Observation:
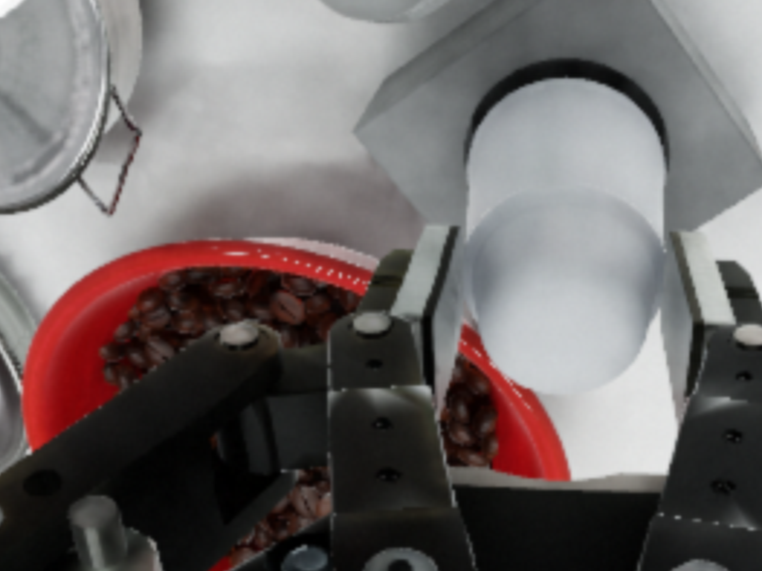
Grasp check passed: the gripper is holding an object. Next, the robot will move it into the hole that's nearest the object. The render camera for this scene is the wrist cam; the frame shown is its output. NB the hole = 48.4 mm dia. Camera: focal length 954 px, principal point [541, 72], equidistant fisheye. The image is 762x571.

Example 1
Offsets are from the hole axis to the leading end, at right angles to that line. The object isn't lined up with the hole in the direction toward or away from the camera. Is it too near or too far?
Too far

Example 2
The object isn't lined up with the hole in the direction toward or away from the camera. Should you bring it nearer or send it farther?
Nearer
